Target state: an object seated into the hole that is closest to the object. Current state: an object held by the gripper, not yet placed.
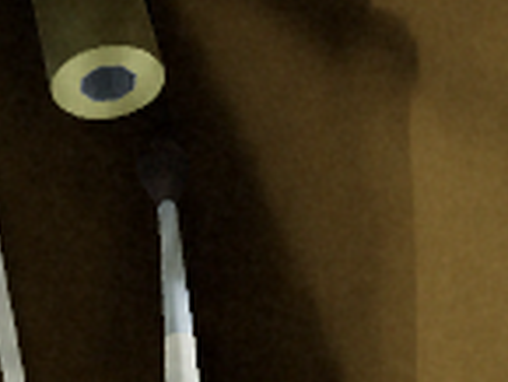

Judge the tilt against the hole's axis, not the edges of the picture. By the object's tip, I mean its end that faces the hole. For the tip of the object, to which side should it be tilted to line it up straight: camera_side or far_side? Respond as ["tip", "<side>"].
["tip", "camera_side"]
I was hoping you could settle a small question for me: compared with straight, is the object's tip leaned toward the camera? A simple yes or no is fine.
No
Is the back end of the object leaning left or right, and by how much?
Left, 6°
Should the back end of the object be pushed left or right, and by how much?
Right, 6°
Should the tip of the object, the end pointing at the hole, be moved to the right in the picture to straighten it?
No
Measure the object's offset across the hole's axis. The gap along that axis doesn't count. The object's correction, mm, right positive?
-8.9 mm
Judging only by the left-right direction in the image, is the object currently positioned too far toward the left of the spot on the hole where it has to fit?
No
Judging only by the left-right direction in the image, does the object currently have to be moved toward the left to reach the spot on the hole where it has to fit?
Yes
